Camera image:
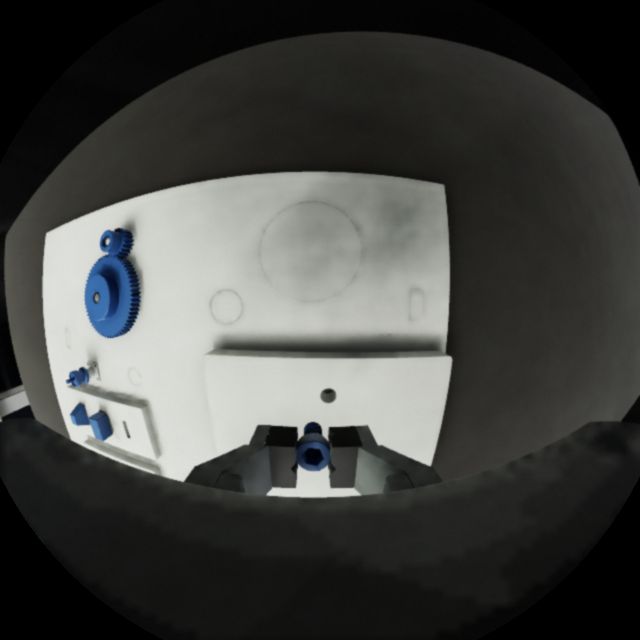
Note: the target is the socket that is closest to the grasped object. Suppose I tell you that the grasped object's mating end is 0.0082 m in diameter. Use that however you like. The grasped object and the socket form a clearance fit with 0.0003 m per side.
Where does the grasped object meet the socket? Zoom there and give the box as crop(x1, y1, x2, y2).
crop(240, 370, 380, 510)
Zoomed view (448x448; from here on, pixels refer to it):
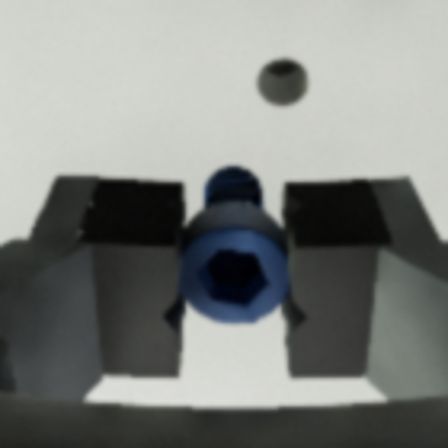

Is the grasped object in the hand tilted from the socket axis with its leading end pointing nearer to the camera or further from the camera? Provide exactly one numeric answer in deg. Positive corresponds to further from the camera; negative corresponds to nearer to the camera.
12

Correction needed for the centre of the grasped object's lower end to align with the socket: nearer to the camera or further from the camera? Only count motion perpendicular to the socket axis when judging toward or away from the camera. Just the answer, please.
nearer

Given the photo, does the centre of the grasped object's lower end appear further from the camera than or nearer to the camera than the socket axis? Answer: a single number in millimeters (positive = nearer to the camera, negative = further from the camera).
-3

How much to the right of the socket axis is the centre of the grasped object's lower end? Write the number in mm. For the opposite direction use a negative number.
-8

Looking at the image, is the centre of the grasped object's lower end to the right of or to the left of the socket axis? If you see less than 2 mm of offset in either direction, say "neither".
left

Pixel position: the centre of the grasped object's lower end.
(233, 191)

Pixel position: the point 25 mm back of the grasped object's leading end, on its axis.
(231, 265)

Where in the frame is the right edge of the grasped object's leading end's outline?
(262, 191)

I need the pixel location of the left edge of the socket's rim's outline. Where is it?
(257, 83)

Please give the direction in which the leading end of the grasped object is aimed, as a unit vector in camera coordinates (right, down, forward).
[-0.02, 0.09, 1.00]

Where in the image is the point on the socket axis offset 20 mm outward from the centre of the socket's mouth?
(287, 134)
